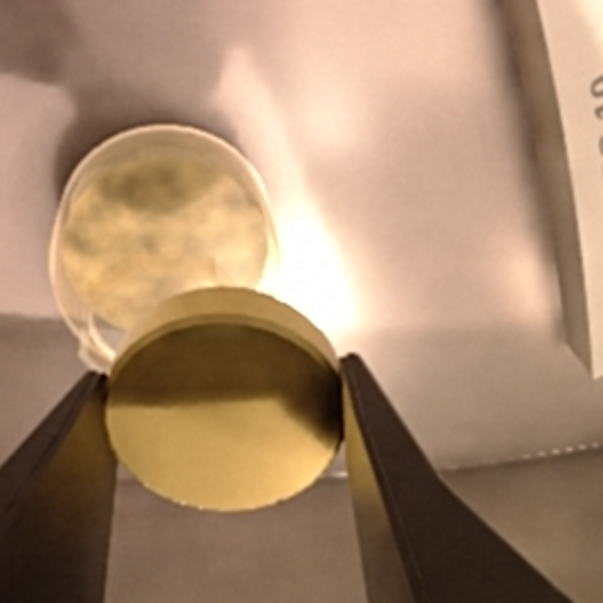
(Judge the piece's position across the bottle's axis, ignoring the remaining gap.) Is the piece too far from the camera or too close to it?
Too far from the camera, by 1.8 mm.

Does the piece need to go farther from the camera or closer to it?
Closer to the camera, by 1.8 mm.

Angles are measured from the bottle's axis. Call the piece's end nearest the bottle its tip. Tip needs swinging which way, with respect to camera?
Toward the camera.

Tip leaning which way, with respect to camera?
Away from the camera.

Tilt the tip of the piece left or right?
Left

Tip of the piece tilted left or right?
Right

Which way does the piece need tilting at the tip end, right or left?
Left

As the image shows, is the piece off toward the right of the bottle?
Yes

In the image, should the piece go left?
Yes

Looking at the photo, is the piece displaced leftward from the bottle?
No
